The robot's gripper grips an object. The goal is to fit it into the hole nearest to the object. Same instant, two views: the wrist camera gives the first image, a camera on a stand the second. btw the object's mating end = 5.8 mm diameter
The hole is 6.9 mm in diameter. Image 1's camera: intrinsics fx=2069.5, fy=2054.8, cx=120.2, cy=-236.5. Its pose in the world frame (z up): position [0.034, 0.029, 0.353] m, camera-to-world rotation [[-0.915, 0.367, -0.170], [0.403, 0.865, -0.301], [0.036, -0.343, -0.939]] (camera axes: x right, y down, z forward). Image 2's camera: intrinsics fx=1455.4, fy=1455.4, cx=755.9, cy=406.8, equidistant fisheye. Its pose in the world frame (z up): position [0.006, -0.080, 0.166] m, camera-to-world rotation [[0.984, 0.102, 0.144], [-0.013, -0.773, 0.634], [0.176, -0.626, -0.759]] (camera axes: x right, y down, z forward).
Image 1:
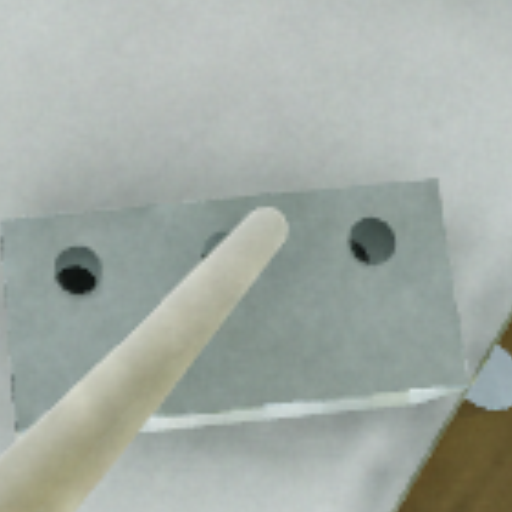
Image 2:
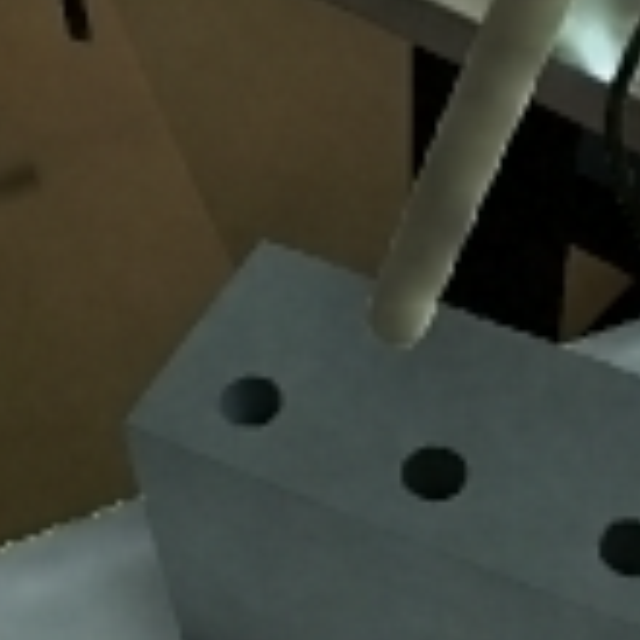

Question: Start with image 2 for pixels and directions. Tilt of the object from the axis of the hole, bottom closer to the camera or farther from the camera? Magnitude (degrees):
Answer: Closer, 5°

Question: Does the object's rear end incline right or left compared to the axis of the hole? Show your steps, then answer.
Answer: Bottom at (390,331)
20 mm back along its center line: (461,161)
If it were straight, that would be at (388,166)
The difference has a component of 73.2 px right
At about 12.23 px/mm, that's 73.2 / 12.23 = 6.0 mm
Its rear end leans asin(6.0 / 20) = 17° that way, so its bottom points left
Final answer: Right

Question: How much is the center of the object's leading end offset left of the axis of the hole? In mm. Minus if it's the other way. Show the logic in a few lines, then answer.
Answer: Bottom at (390,331), hole at (434,473)
Gap along the axis ≈ 20.3 mm
Pushed straight in, it lands at (394,465)
Its miss has a component of 40.4 px left
Scale that way ≈ 9.82 px/mm
Offset = 40.4 / 9.82 = 4.1 mm
Final answer: 4.1

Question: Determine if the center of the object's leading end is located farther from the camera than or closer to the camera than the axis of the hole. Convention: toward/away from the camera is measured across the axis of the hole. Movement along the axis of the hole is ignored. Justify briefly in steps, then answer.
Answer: Bottom at (390,331), hole at (434,473)
Gap along the axis ≈ 20.3 mm
Pushed straight in, it lands at (394,465)
Its miss has a component of 7.7 px farther from the camera
Scale that way ≈ 7.98 px/mm
Offset = 7.7 / 7.98 = 1.0 mm
Final answer: Farther

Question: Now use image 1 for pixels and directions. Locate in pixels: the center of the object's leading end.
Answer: (267,227)

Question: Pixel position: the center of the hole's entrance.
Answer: (225,255)

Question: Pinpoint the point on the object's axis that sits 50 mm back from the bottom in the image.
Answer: (221,276)

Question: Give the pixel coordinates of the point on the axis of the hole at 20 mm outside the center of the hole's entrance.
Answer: (238,238)

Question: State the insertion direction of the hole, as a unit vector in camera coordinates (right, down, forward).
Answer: [-0.04, 0.34, 0.94]

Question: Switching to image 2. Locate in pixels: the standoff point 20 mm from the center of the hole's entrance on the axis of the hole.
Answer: (435,341)

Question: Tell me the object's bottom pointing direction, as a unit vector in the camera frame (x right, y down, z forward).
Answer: [-0.44, 0.67, 0.60]

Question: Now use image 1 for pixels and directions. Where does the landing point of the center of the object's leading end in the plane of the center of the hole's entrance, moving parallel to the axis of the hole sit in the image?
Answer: (253,245)
